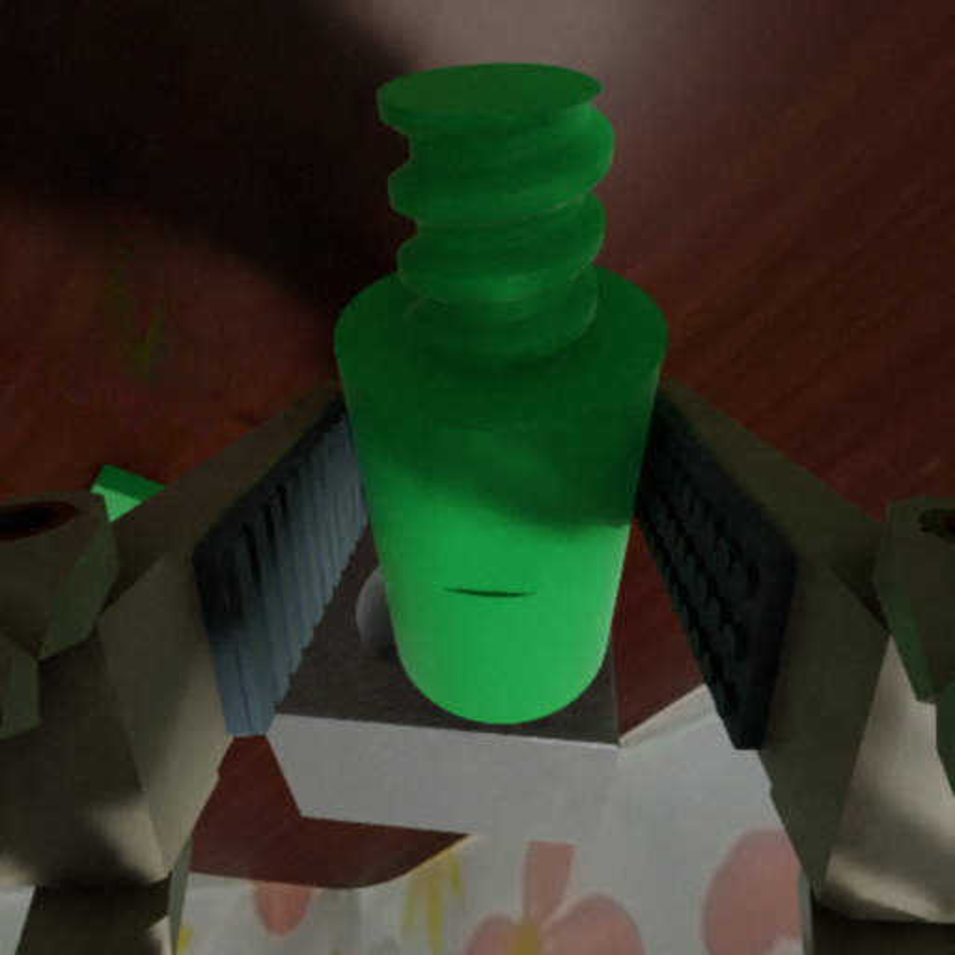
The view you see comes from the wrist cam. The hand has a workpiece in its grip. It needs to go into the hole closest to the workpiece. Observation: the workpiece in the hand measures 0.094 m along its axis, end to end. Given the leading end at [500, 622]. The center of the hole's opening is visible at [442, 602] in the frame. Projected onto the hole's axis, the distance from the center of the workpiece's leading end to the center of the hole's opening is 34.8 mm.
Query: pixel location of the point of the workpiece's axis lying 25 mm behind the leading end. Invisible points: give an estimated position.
[500, 539]

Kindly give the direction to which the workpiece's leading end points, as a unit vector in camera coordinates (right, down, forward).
[0.03, 0.73, 0.68]

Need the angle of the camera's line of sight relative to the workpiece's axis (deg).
34

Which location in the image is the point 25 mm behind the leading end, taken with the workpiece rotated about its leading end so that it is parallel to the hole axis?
[502, 533]

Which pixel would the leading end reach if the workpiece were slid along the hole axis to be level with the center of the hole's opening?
[499, 714]

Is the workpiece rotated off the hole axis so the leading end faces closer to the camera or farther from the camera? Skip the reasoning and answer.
farther

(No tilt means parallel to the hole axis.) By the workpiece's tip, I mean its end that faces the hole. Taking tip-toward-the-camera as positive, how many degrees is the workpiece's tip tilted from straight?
-3 degrees

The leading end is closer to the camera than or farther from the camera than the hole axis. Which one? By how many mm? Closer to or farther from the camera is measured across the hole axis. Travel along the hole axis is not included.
33.6 mm closer

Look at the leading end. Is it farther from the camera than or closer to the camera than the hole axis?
closer

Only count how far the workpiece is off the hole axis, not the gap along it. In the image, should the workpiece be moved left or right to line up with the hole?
Left

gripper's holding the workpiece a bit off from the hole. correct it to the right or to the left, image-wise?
to the left
